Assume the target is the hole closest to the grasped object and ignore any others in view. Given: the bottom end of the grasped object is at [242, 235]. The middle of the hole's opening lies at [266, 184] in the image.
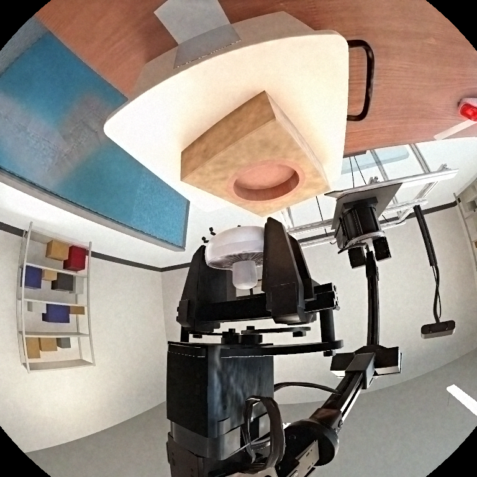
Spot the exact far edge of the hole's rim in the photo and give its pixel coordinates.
[267, 200]
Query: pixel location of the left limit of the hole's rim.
[233, 190]
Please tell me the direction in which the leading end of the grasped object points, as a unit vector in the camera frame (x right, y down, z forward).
[-0.11, -0.94, 0.33]
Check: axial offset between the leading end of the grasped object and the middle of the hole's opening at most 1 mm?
no
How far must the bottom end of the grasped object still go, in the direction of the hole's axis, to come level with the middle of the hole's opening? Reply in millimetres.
36.4 mm
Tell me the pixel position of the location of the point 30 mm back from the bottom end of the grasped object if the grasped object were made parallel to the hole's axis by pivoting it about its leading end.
[248, 283]
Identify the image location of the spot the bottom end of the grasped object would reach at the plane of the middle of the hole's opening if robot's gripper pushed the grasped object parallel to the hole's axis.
[235, 185]
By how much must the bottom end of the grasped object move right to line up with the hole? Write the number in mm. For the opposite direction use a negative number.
21.7
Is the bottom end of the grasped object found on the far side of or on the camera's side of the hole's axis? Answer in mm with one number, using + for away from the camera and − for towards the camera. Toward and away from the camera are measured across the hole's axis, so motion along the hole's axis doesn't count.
-6.2
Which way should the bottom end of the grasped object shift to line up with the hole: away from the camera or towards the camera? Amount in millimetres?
away, 6.2 mm
